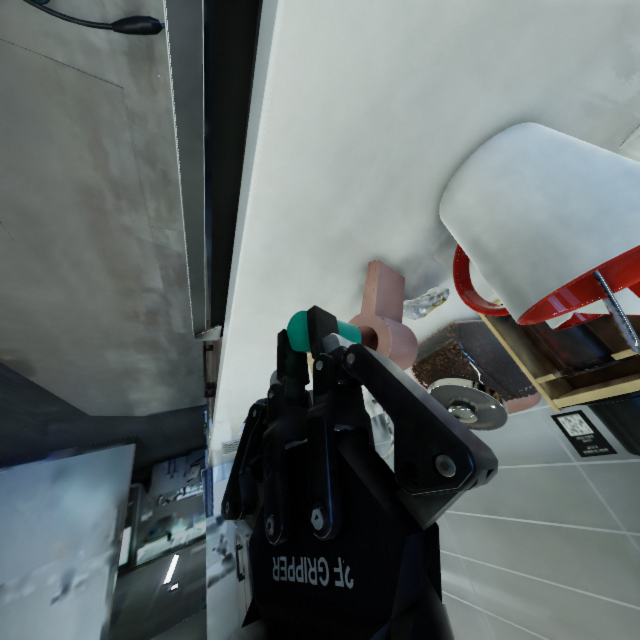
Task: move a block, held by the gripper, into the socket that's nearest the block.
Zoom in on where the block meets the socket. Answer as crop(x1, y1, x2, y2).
crop(270, 260, 440, 430)
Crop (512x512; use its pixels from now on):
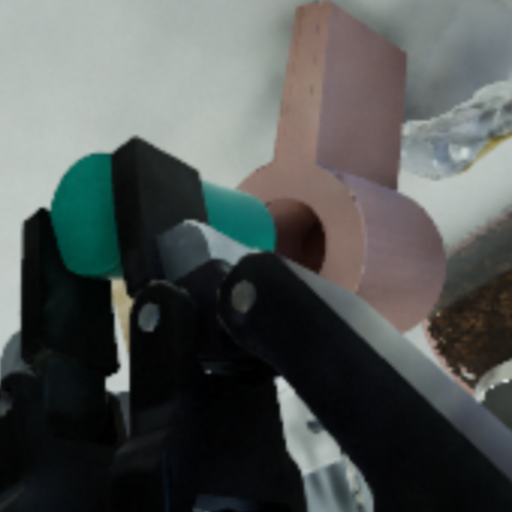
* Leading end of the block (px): (233, 239)
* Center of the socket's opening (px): (281, 246)
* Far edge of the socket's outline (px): (243, 239)
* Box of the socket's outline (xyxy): [242, 197, 325, 296]
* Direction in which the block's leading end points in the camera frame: [0.62, 0.16, 0.76]
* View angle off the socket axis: 35°
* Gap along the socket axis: 25.1 mm
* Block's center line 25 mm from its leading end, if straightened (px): (175, 228)
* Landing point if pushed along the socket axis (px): (282, 247)
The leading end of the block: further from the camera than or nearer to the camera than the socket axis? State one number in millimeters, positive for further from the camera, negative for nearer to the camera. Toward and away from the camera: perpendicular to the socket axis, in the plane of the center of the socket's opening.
-0.4
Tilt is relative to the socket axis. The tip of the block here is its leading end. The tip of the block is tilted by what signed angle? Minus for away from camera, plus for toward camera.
-7°
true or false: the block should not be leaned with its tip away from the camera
true
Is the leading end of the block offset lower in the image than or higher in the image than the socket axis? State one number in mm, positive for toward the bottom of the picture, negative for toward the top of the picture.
0.4
